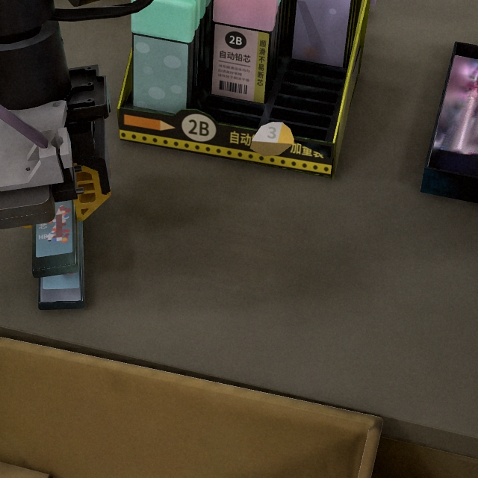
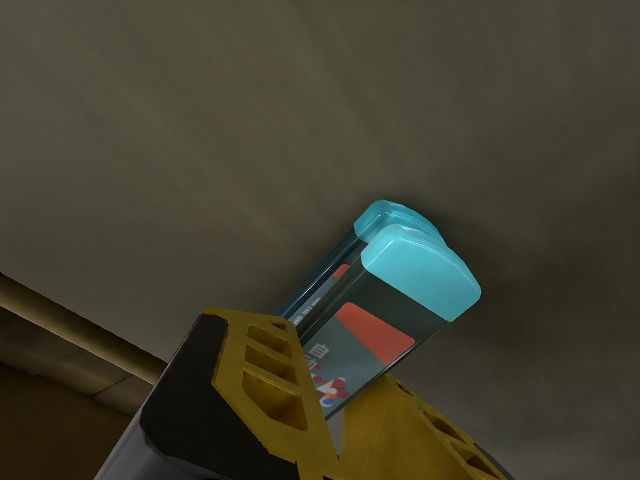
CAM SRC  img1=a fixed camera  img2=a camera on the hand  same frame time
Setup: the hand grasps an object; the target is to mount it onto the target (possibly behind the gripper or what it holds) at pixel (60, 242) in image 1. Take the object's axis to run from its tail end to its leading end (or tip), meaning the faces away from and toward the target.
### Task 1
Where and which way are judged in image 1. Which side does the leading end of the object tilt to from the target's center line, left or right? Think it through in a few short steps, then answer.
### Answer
Leading end at [56, 222]
10 mm back along its center line: [53, 210]
If it were straight, that would be at [55, 211]
The difference has a component of 2.1 px left
At about 1.49 px/mm, that's 2.1 / 1.49 = 1.4 mm
Its tail end leans asin(1.4 / 10) = 8° that way, so its leading end points right
=> Right
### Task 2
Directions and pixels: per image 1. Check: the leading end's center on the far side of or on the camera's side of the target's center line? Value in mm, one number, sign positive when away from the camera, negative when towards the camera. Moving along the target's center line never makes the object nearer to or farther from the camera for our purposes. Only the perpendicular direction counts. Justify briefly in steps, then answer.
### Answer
Image 1: leading end at [56, 222], target at [60, 242]
Image 2: leading end at [318, 361], target at [317, 328]
Let g be the gap along the axis, d the offset away from image 1's camera, and s the offset to the right in image 1
s ≈ -2.4 mm
In image 1 it looks 13.9 mm out along the axis: 0.72 g + 0.69 d = 13.9
In image 2 it looks 10.6 mm out along the axis: 0.8 g - 0.5 d + 0.34 s = 10.6
Solving: g = 16.3 mm, d = 3.2 mm
=> 3.2
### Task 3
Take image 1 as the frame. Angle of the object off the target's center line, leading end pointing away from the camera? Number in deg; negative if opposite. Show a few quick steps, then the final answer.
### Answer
If it were straight, the object would be seen about 47° from end-on
It's seen about 52° from end-on
Its tail end leans 52 - 47 = 5° away from the camera, so its leading end points towards the camera
=> -5
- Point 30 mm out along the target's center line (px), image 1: [59, 210]
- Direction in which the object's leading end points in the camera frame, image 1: [0.10, 0.76, 0.64]
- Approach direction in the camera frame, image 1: [-0.05, 0.72, 0.69]
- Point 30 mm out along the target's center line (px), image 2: [320, 409]
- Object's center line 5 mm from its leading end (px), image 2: [317, 373]
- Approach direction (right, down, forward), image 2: [-0.03, -0.60, 0.80]
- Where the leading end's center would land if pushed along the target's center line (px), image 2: [317, 321]
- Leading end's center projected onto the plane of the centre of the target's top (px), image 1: [57, 239]
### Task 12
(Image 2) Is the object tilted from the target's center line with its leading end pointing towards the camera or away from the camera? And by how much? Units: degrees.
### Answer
9° away
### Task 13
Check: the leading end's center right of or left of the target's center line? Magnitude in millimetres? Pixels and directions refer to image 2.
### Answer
0.2 mm left
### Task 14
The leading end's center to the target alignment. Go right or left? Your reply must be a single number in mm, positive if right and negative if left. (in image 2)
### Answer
0.2
